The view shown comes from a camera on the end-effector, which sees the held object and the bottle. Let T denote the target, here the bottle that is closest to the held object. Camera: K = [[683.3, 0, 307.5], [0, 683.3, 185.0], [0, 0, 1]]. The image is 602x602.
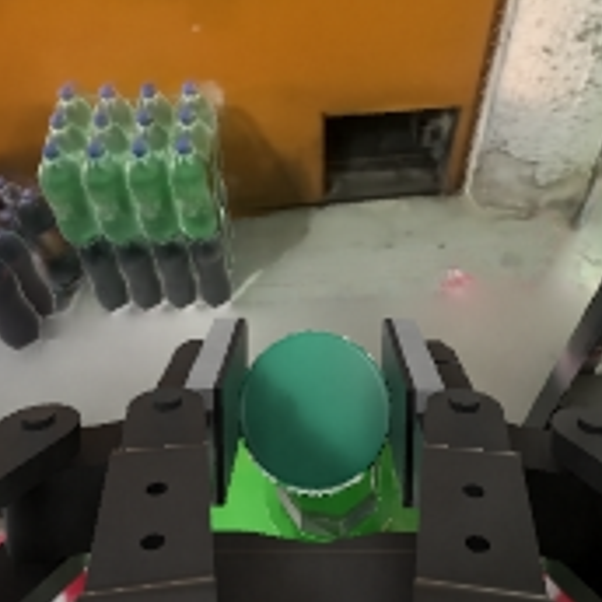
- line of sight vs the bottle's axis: 20.2 degrees
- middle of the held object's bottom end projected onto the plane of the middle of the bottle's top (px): x=315, y=455
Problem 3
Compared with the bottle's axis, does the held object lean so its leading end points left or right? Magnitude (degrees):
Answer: left, 0.6 degrees
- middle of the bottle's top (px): x=329, y=464
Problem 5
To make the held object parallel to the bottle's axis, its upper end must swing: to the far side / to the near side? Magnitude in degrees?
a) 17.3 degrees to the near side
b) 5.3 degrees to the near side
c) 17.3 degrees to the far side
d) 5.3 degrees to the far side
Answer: c
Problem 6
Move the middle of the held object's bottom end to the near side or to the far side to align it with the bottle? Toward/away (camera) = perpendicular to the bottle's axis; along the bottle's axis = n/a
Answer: near side
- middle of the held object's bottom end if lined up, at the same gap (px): x=329, y=426
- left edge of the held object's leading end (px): x=241, y=416
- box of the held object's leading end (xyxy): [242, 344, 386, 495]
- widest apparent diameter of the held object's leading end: 152 px
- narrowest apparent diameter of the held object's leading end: 145 px
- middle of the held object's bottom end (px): x=314, y=416
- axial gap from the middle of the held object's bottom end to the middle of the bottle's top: 21.9 mm
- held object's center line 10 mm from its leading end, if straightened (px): x=313, y=395
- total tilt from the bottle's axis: 17.3 degrees
